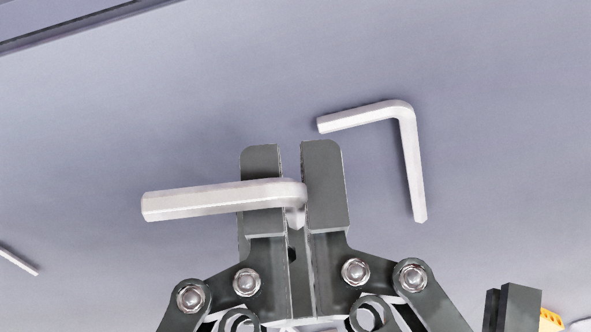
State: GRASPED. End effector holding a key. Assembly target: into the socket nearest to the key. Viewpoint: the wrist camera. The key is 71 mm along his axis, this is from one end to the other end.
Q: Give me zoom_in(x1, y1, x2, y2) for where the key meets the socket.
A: zoom_in(190, 140, 340, 290)
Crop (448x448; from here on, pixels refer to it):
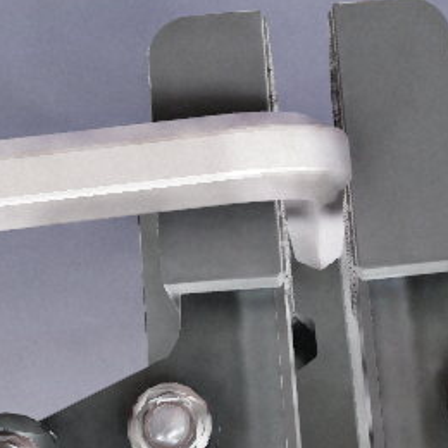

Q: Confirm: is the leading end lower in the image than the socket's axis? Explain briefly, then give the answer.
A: Leading end at (317, 244), socket at (284, 342)
Gap along the axis ≈ 0.8 mm
Pushed straight in, it lands at (318, 245)
Its miss has a component of 95.3 px toward the top of the picture
Scale that way ≈ 9.69 px/mm
Offset = 95.3 / 9.69 = 9.8 mm
Final answer: no

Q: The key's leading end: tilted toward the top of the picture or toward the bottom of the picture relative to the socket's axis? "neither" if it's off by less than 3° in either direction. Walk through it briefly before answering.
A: Leading end at (317, 244)
50 mm back along its center line: (313, 186)
If it were straight, that would be at (177, 101)
The difference has a component of 87.4 px toward the bottom of the picture
At about 13.33 px/mm, that's 87.4 / 13.33 = 6.6 mm
Its rear end leans asin(6.6 / 50) = 8° that way, so its leading end points toward the top of the picture
Final answer: up

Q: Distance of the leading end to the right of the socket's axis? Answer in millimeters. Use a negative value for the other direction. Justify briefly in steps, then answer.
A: Leading end at (317, 244), socket at (284, 342)
Gap along the axis ≈ 0.8 mm
Pushed straight in, it lands at (318, 245)
Its miss has a component of 33.8 px to the right
Scale that way ≈ 9.54 px/mm
Offset = 33.8 / 9.54 = 3.5 mm
Final answer: 3.5
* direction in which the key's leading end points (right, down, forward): [0.01, 0.19, 0.98]
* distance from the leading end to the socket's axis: 10.5 mm
